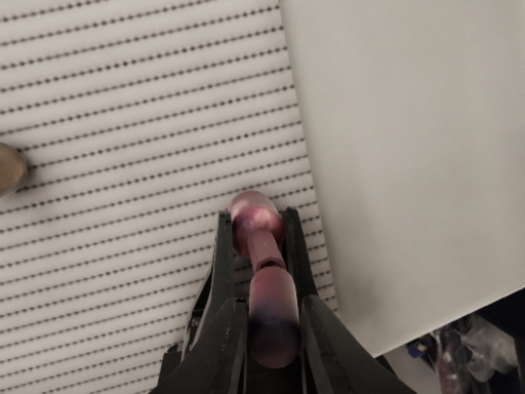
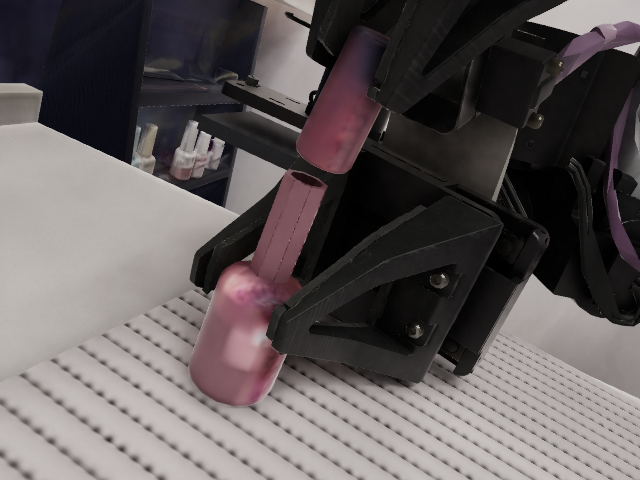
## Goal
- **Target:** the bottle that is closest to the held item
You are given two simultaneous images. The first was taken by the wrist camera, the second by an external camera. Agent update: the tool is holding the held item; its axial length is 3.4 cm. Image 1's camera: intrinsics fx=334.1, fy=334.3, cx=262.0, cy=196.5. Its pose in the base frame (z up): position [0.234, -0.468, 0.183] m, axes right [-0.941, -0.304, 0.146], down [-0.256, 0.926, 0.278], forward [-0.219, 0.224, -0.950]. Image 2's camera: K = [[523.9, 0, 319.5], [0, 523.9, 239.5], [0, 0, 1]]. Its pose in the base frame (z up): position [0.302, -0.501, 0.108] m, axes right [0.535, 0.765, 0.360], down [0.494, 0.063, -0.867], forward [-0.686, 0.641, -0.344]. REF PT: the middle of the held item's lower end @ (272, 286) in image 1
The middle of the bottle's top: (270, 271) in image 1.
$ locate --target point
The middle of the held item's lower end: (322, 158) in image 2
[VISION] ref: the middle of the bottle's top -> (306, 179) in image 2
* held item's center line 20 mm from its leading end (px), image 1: (273, 316)
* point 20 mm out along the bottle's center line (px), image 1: (281, 302)
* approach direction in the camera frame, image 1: [-0.15, -0.28, 0.95]
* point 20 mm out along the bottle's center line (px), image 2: (334, 107)
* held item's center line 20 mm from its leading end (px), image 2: (356, 90)
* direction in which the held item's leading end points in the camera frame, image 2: [-0.42, 0.77, 0.49]
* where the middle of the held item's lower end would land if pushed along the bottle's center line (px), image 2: (313, 179)
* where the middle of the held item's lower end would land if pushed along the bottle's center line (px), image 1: (269, 277)
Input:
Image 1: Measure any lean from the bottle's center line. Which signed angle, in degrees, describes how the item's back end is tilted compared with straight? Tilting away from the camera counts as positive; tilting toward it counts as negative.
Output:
-8°
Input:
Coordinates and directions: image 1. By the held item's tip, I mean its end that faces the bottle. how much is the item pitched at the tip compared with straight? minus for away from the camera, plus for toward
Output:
-8°
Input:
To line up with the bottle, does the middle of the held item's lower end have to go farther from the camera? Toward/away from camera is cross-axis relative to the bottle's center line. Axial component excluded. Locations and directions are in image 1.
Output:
no
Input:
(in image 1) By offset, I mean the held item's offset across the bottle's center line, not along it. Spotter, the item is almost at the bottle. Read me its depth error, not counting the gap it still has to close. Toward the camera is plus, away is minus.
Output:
-2 mm
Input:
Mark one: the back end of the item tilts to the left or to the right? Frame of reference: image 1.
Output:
left
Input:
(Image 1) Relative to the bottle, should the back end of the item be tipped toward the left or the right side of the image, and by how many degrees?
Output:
Toward the right side, 7 degrees
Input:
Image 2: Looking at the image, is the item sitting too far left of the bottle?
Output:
No
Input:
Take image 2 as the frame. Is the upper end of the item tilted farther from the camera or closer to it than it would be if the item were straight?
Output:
closer
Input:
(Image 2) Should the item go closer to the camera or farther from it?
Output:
Closer
